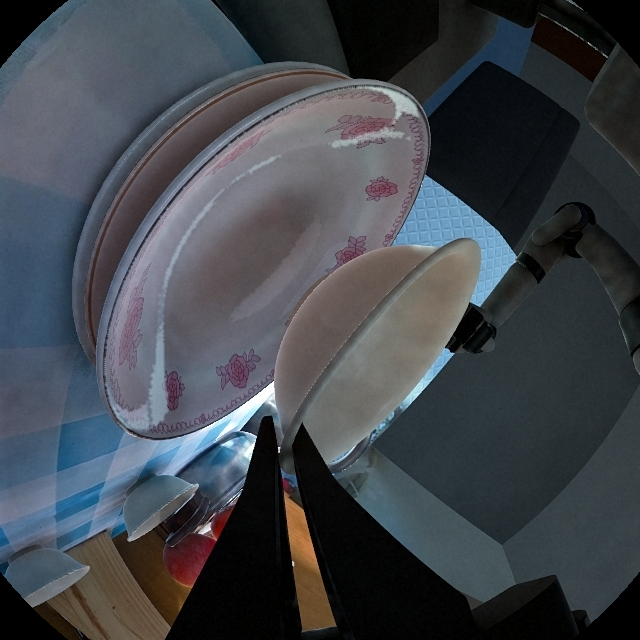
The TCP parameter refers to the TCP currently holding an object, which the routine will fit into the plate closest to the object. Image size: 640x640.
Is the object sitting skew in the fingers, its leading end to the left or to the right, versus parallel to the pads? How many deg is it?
left, 30°
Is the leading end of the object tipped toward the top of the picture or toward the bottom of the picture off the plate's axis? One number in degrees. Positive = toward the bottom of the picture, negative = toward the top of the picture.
1
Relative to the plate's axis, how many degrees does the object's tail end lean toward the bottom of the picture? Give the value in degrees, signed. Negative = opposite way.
-1
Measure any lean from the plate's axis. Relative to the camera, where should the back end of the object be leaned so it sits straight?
Away from the camera
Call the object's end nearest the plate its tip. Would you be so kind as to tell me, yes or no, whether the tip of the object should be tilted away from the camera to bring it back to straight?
No
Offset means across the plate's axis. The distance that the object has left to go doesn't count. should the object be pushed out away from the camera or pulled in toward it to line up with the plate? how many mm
pulled in toward the camera, 9.6 mm
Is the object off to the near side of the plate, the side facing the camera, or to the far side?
far
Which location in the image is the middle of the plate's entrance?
(304, 298)
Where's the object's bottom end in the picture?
(328, 314)
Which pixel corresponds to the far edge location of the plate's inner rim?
(331, 321)
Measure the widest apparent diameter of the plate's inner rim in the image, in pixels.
422 px
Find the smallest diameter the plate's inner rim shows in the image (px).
191 px
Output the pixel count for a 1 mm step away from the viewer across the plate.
0.7
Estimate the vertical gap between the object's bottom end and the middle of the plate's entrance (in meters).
0.0105 m
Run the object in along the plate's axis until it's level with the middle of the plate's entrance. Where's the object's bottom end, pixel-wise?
(311, 299)
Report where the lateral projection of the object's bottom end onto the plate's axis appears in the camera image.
(322, 314)
